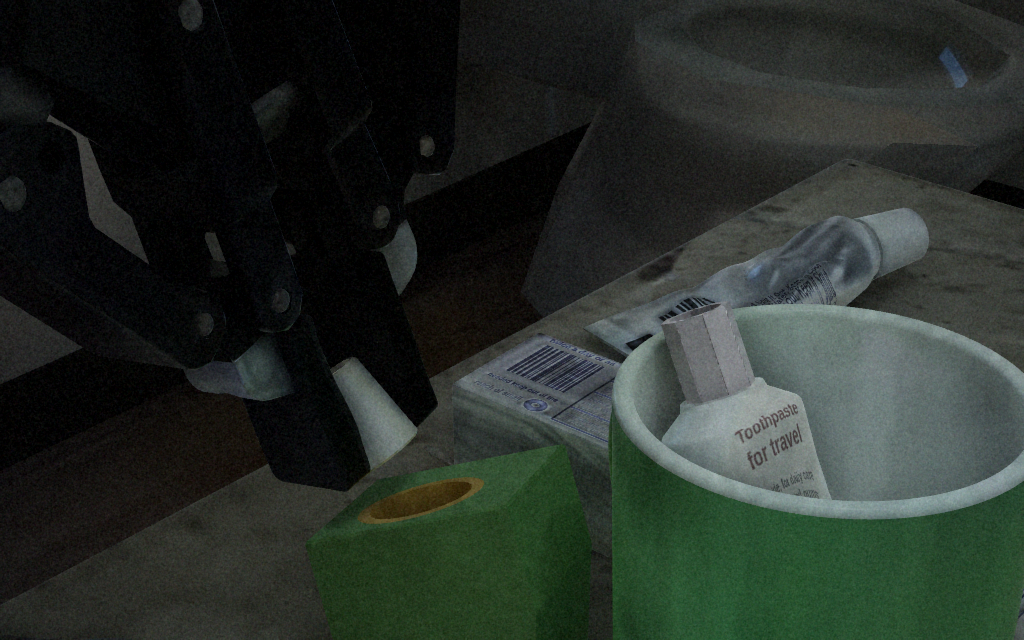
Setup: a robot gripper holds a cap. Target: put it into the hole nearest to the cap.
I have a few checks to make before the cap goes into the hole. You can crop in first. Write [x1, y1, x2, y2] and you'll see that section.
[250, 340, 510, 600]
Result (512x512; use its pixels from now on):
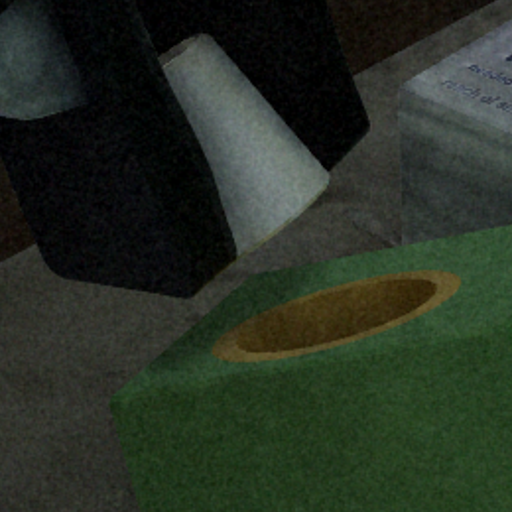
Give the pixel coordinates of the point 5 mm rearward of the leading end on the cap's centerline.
(233, 190)
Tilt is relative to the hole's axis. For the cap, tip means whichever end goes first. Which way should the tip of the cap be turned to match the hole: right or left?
Left
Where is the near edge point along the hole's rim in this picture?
(343, 338)
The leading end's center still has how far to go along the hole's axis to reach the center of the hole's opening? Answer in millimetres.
10 mm
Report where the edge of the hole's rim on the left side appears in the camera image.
(234, 344)
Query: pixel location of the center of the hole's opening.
(336, 315)
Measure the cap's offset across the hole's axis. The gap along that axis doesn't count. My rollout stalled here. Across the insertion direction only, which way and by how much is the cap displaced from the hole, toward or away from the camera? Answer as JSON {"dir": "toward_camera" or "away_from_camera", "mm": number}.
{"dir": "away_from_camera", "mm": 4}
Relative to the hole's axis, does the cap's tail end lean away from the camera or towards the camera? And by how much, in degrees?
away, 3 degrees
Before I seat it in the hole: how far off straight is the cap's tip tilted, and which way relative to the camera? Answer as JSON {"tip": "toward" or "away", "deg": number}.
{"tip": "toward", "deg": 3}
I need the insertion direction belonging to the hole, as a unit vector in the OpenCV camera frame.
[0.26, 0.95, 0.16]
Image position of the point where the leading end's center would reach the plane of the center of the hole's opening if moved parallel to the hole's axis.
(289, 320)
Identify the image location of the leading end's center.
(263, 229)
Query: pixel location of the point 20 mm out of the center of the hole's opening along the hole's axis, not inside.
(282, 126)
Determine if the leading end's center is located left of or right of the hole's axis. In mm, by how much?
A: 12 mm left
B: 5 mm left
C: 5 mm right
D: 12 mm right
B
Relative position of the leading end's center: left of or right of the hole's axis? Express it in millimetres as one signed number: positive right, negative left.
-5
